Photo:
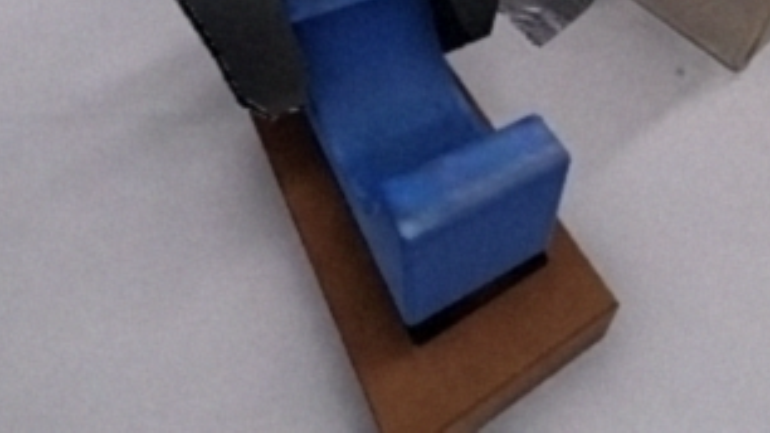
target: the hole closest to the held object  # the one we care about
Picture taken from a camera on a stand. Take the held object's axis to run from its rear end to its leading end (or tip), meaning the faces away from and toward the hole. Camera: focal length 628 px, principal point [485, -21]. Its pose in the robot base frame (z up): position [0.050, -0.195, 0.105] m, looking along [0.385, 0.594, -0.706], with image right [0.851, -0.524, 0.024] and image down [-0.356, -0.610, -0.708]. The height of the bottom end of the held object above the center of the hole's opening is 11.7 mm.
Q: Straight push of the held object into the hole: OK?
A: No. Tilt the held object's rear end 3° left and 5° toward the camera, pivoting on its leading end. Shift the held object 1 mm right and 2 mm away from the camera. Then slide it straight in.
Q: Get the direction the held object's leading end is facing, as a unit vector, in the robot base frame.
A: [-0.08, -0.06, -0.99]
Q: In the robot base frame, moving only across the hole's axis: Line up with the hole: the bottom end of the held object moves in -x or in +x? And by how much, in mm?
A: +x, 1 mm
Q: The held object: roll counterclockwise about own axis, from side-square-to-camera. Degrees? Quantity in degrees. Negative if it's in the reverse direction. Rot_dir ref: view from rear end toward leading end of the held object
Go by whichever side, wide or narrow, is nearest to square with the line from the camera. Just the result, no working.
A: 25
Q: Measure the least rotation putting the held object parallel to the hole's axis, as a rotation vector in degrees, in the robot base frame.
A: [4, -5, 0]
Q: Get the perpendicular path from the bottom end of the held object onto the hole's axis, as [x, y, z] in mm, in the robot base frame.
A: [1.5, 1.9, 0.0]
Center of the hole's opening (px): [414, 177]
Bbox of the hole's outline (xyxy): [300, 55, 551, 349]
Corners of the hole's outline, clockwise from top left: [300, 107], [413, 55], [551, 261], [415, 349]
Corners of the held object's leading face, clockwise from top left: [292, 88], [410, 45], [551, 248], [407, 332]
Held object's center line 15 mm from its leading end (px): [408, 115]
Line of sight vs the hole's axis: 28°
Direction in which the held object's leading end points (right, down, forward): [-0.06, 0.77, 0.63]
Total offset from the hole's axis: 2 mm
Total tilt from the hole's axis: 6°
